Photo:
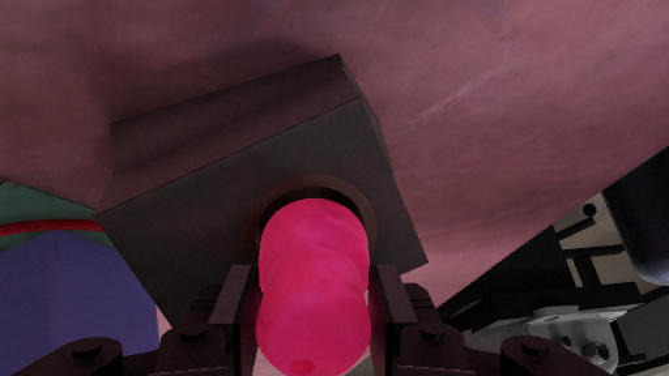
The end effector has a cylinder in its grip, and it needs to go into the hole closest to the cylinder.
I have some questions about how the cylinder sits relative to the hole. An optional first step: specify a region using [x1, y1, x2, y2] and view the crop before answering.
[230, 116, 490, 376]
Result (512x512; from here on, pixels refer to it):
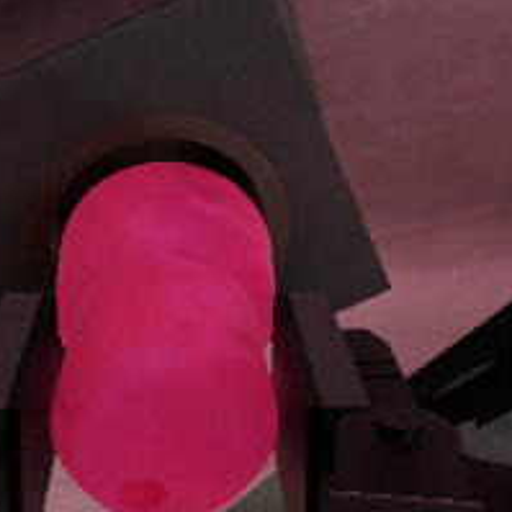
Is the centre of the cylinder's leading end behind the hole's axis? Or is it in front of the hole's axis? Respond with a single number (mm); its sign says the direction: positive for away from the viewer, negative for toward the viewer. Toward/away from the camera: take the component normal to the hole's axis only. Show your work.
Leading end at (166, 250), hole at (159, 236)
Gap along the axis ≈ 7.8 mm
Pushed straight in, it lands at (161, 226)
Its miss has a component of 9.2 px toward the viewer
Scale that way ≈ 5.29 px/mm
Offset = 9.2 / 5.29 = 1.7 mm
Answer: -1.7
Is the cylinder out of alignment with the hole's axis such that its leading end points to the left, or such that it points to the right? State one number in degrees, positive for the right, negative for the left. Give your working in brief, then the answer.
Leading end at (166, 250)
30 mm back along its center line: (165, 361)
If it were straight, that would be at (190, 361)
The difference has a component of 25.1 px to the left
At about 7.41 px/mm, that's 25.1 / 7.41 = 3.4 mm
Its rear end leans asin(3.4 / 30) = 7° that way, so its leading end points to the right
Answer: 7
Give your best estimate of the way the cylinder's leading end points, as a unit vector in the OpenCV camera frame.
[-0.03, -0.42, 0.91]
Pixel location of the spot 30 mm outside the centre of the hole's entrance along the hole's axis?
(182, 340)
